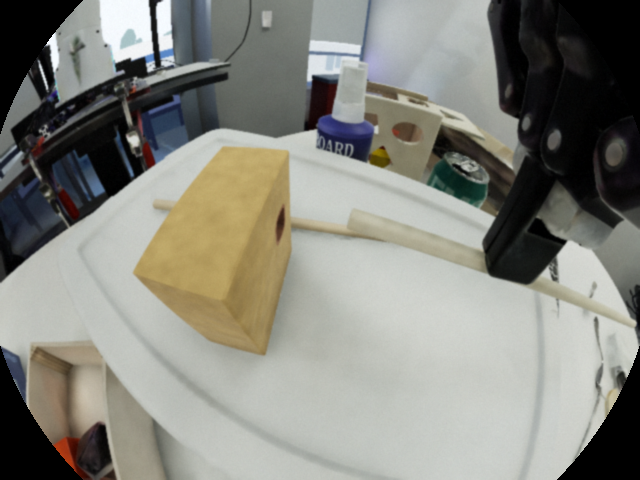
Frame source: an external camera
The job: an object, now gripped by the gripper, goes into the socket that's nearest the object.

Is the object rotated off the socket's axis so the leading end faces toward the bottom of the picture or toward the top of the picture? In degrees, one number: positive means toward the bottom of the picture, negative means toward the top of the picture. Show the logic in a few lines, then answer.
Leading end at (349, 218)
50 mm back along its center line: (487, 263)
If it were straight, that would be at (481, 242)
The difference has a component of 20.0 px toward the bottom of the picture
At about 2.86 px/mm, that's 20.0 / 2.86 = 7.0 mm
Its rear end leans asin(7.0 / 50) = 8° that way, so its leading end points toward the top of the picture
Final answer: -8
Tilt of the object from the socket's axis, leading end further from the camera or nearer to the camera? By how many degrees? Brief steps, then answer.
If it were straight, the object would be seen about 94° from end-on
It's seen about 86° from end-on
Its rear end leans 94 - 86 = 8° nearer to the camera, so its leading end points further from the camera
Final answer: 8° further
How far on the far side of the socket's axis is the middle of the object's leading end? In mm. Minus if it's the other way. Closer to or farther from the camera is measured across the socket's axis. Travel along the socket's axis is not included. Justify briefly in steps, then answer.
Leading end at (349, 218), socket at (280, 224)
Gap along the axis ≈ 22.3 mm
Pushed straight in, it lands at (279, 207)
Its miss has a component of 3.6 px nearer to the camera
Scale that way ≈ 0.65 px/mm
Offset = 3.6 / 0.65 = 5.5 mm
Final answer: -5.5
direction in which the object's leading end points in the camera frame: [-0.94, -0.30, 0.16]
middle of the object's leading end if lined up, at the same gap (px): (345, 234)
